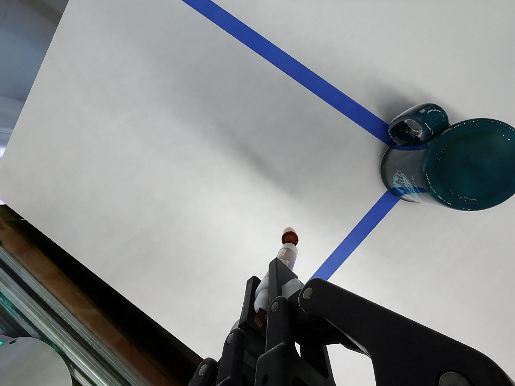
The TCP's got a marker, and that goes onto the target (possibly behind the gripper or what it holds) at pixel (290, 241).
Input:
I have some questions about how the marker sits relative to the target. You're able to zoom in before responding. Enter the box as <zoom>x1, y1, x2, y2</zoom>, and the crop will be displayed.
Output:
<zoom>240, 200, 340, 300</zoom>
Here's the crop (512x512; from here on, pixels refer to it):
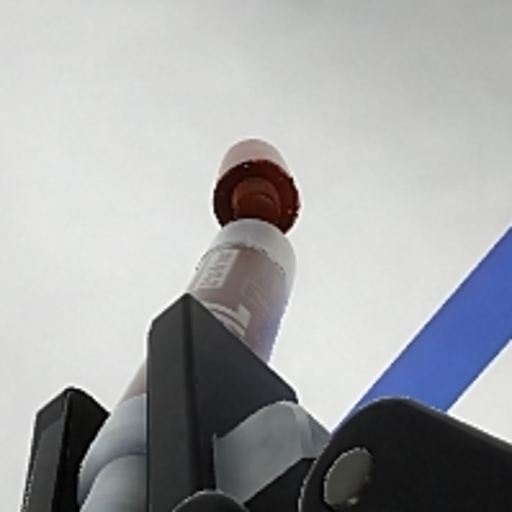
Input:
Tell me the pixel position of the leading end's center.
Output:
(252, 262)
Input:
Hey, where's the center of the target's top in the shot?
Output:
(256, 212)
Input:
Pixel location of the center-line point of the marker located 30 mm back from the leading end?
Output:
(228, 315)
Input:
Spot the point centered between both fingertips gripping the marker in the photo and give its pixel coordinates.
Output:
(166, 399)
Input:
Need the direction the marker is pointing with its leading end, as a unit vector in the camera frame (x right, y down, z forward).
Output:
[0.29, -0.03, 0.96]
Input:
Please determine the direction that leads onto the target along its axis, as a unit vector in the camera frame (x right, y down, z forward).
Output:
[0.13, -0.11, 0.98]
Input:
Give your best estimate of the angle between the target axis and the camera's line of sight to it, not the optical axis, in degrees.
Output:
20°
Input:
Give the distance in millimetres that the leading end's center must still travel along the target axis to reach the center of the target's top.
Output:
5.1 mm
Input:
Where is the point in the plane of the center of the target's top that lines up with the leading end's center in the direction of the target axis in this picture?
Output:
(251, 252)
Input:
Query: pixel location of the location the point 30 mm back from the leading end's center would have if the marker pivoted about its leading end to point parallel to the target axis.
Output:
(256, 331)
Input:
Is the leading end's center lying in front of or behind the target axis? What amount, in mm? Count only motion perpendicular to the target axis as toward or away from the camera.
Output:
Behind, 8.4 mm
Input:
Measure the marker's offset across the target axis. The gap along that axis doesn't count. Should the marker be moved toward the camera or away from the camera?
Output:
toward the camera
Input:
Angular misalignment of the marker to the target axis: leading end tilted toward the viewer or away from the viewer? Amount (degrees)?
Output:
Away, 6°
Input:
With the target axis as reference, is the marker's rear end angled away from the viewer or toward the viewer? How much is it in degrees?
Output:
Toward, 6°
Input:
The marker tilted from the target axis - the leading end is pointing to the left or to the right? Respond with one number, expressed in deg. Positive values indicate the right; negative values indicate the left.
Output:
+9
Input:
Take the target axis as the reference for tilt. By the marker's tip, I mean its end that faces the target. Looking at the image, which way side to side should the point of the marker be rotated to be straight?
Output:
Left
